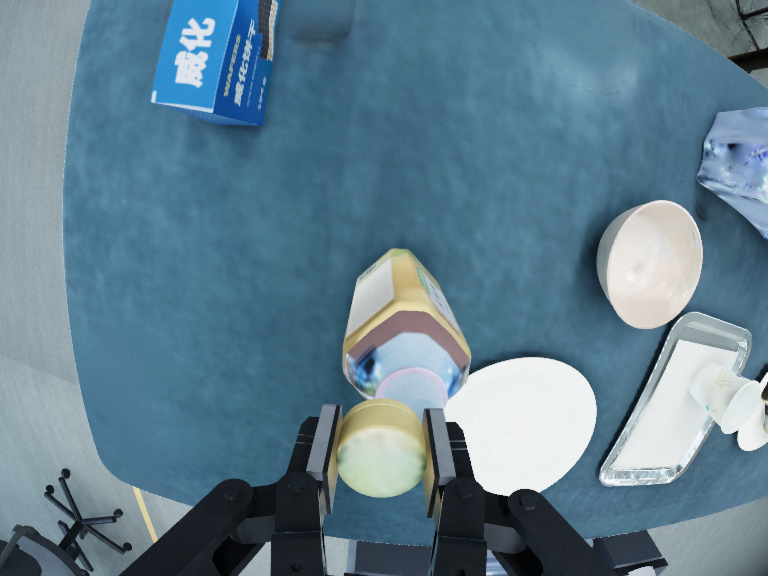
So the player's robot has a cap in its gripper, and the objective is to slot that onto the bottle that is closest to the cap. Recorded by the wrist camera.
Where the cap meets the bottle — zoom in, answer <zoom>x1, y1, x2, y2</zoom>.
<zoom>260, 310, 480, 530</zoom>
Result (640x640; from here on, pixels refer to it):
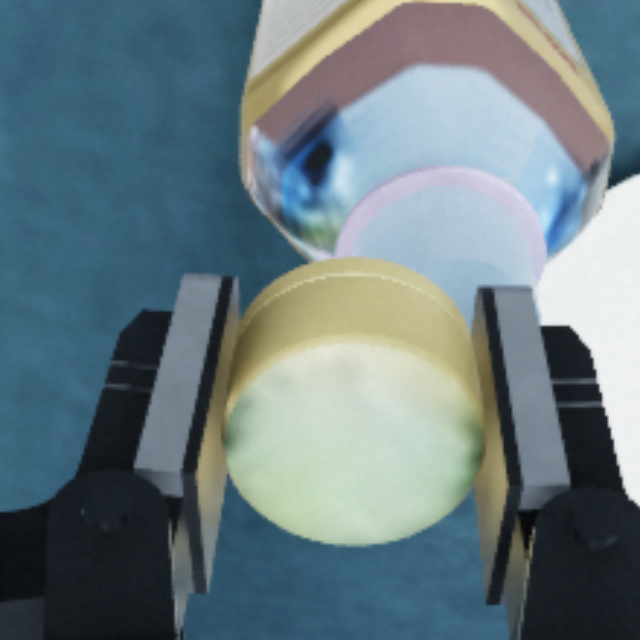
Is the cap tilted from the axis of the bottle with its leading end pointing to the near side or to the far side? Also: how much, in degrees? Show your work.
If it were straight, the cap would be seen about 38° from end-on
It's seen about 32° from end-on
Its tail end leans 38 - 32 = 6° to the near side, so its leading end points to the far side
Answer: far side, 6°
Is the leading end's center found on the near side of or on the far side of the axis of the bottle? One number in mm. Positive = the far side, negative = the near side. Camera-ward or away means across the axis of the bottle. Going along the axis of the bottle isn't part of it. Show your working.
Leading end at [353, 360], bottle at [450, 333]
Gap along the axis ≈ 13.2 mm
Pushed straight on, it lands at [354, 305]
Its miss has a component of 33.6 px to the near side
Scale that way ≈ 5.48 px/mm
Offset = 33.6 / 5.48 = 6.1 mm
Answer: -6.1
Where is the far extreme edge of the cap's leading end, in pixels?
[359, 455]
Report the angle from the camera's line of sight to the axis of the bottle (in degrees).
37°
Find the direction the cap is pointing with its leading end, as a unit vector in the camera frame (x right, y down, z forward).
[0.00, -0.17, 0.99]
